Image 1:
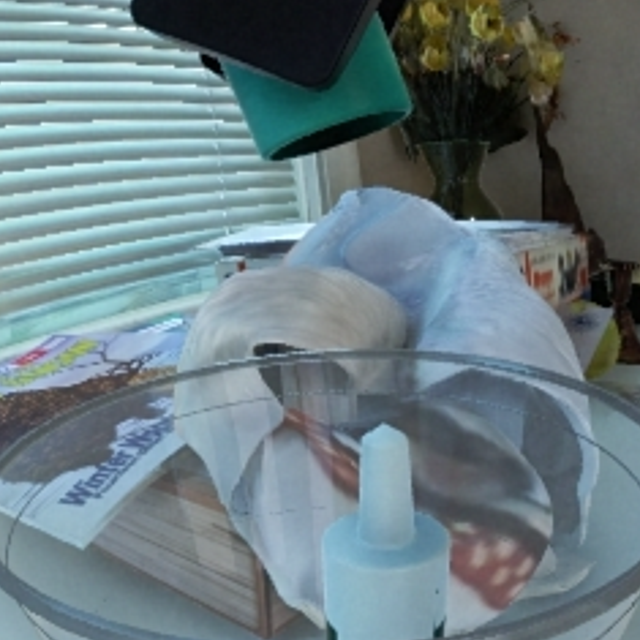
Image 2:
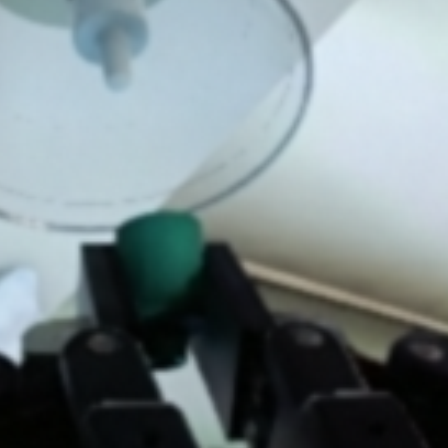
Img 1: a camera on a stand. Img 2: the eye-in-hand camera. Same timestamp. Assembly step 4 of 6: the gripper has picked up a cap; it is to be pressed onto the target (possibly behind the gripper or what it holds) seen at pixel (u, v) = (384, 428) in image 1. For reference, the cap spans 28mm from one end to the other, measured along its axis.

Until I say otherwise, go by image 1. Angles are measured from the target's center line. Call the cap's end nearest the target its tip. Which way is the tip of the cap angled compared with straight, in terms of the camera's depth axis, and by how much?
Toward the camera, 5°
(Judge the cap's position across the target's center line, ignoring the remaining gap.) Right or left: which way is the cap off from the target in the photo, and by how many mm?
Left, 2.7 mm
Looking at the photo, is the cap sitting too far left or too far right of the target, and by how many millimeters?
Too far left, 2.7 mm
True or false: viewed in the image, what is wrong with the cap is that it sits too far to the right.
False
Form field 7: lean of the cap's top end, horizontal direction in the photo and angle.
Left, 13°
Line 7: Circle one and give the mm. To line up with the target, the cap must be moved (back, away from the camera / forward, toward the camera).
Back, away from the camera, 3.1 mm
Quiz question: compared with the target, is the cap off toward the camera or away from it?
Toward it
